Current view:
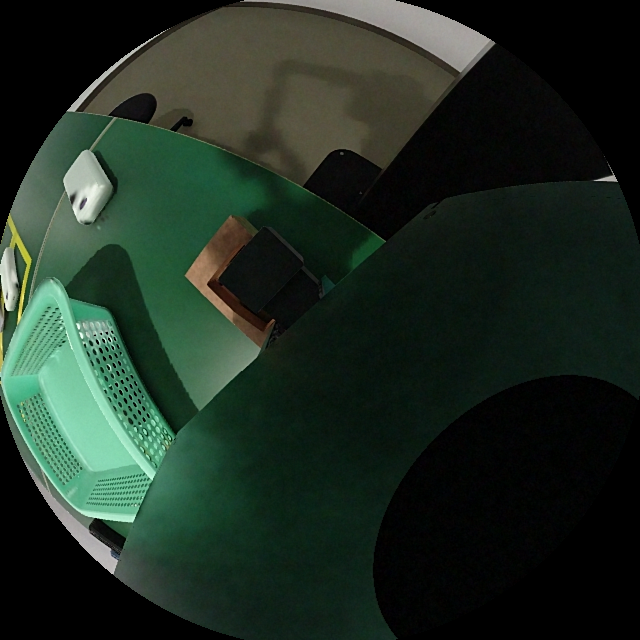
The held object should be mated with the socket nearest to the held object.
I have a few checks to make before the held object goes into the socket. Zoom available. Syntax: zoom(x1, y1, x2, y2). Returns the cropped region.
zoom(150, 140, 440, 430)
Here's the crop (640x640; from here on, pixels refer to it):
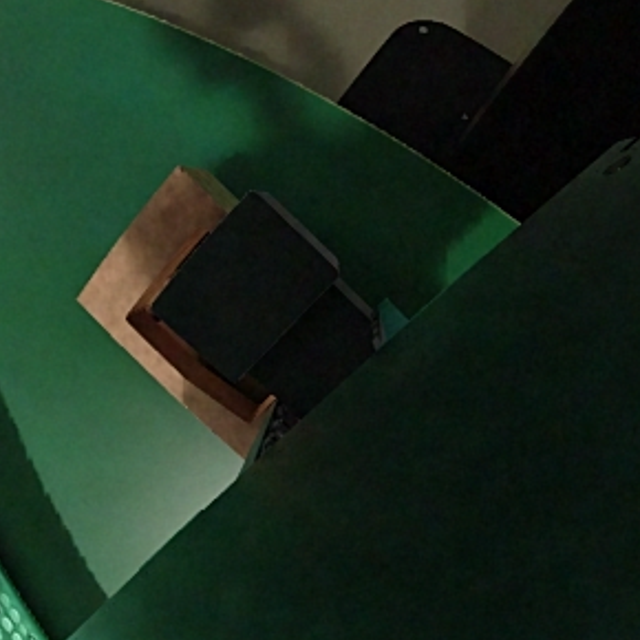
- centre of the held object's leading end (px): (284, 301)
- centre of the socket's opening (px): (220, 332)
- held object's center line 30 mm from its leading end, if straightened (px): (265, 321)
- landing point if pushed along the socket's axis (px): (287, 298)
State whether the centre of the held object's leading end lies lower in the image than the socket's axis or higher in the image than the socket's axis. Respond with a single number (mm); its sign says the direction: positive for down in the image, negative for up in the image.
-11.9
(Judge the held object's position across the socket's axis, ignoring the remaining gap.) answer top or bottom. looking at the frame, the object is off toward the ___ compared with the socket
top
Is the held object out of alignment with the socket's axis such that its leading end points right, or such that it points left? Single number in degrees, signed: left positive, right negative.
5
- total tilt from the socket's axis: 5°
